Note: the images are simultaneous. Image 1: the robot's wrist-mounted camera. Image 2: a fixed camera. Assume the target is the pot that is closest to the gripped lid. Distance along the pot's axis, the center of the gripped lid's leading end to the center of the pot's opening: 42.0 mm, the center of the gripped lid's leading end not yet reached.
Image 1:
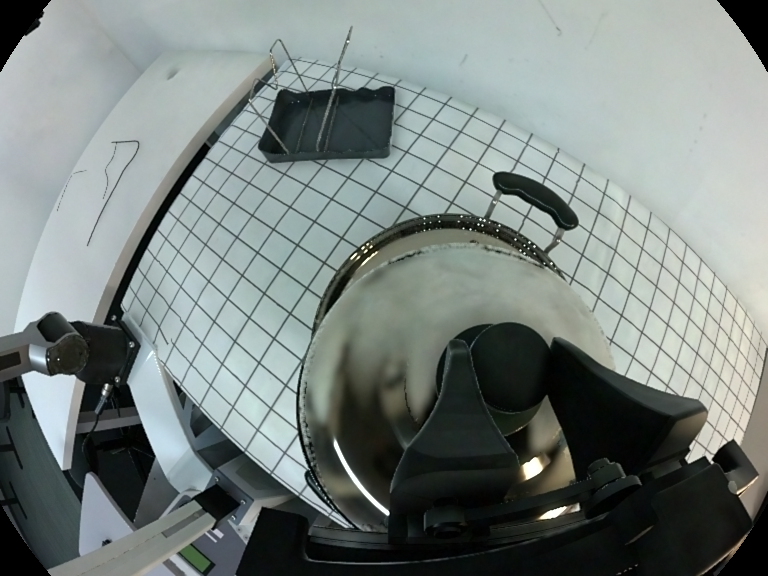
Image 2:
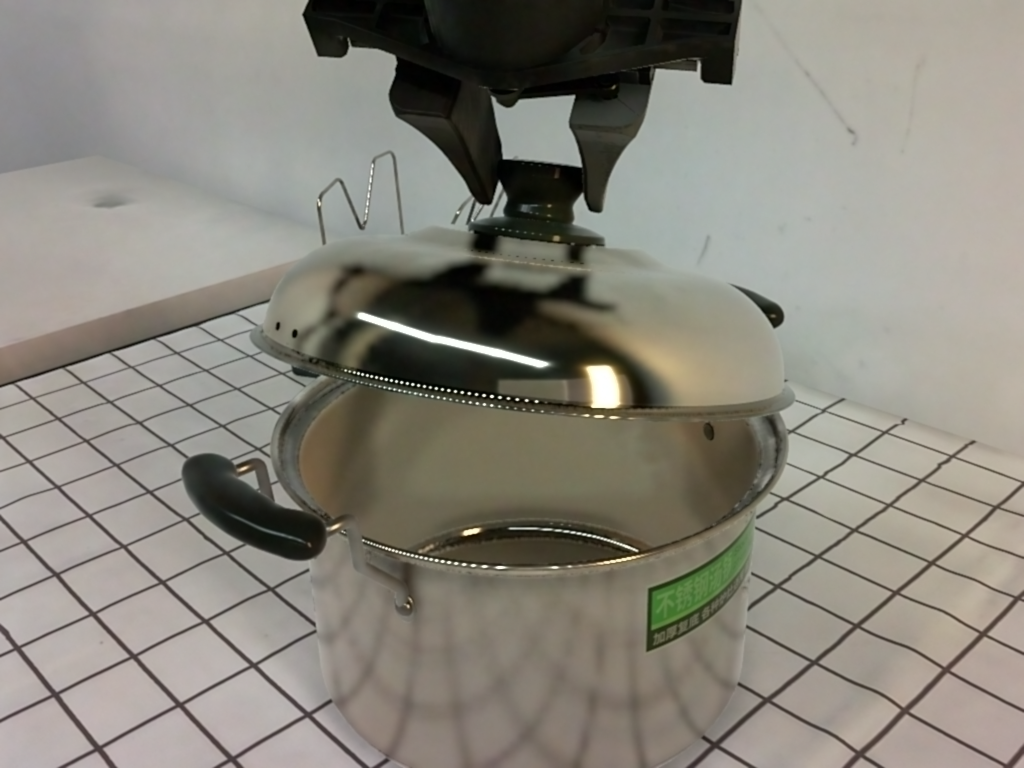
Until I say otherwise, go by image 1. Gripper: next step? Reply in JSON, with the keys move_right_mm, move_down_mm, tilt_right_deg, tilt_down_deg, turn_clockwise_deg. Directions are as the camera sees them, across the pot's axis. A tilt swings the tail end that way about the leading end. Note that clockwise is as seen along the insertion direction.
{"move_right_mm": -4.1, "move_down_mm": -27.4, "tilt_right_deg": -4, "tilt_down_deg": 16, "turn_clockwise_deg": 0}
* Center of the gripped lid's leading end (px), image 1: [469, 395]
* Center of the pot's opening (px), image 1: [454, 351]
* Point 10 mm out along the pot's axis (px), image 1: [456, 352]
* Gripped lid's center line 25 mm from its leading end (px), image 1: [480, 389]
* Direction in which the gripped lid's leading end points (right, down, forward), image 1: [0.04, 0.47, 0.88]
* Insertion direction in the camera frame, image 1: [0.11, 0.20, 0.97]
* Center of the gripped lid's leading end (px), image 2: [522, 358]
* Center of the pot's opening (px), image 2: [528, 419]
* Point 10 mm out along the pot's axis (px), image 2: [528, 399]
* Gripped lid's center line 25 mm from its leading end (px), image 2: [529, 297]
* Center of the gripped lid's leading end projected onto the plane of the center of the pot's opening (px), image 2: [524, 449]
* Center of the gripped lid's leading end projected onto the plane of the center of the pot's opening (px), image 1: [460, 387]
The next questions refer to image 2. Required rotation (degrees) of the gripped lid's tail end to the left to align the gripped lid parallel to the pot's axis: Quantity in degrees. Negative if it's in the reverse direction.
+7
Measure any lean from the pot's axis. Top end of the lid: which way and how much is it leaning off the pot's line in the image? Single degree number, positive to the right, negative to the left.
7°
